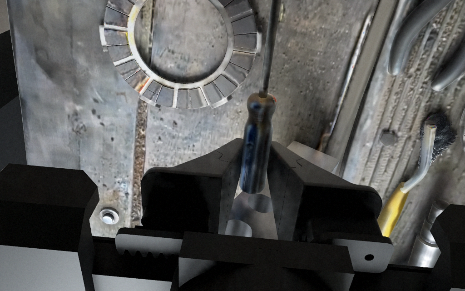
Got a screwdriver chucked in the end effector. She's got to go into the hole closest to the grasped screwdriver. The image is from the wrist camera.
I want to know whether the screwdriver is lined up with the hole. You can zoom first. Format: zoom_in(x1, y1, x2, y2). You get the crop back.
zoom_in(200, 100, 330, 230)
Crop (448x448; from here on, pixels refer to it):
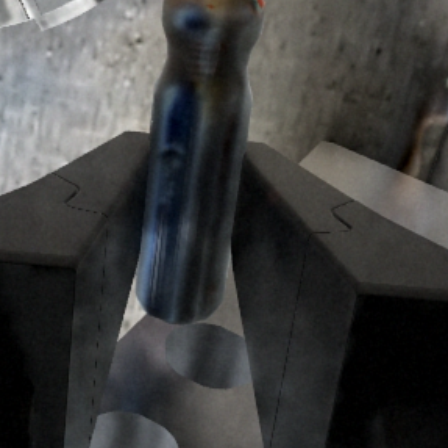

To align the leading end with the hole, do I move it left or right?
right

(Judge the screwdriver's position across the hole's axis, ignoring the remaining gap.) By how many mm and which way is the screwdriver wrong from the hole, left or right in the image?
7.4 mm left

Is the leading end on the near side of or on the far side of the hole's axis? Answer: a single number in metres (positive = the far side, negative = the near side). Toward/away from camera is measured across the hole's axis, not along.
0.0058

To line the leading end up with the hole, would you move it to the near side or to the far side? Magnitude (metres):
0.0058 m to the near side
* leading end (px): (176, 308)
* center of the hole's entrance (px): (211, 355)
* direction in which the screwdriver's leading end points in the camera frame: [-0.08, 0.85, 0.52]
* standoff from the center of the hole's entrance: 0.0027 m
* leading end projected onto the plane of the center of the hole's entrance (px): (172, 321)
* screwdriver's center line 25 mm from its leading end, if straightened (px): (209, 179)
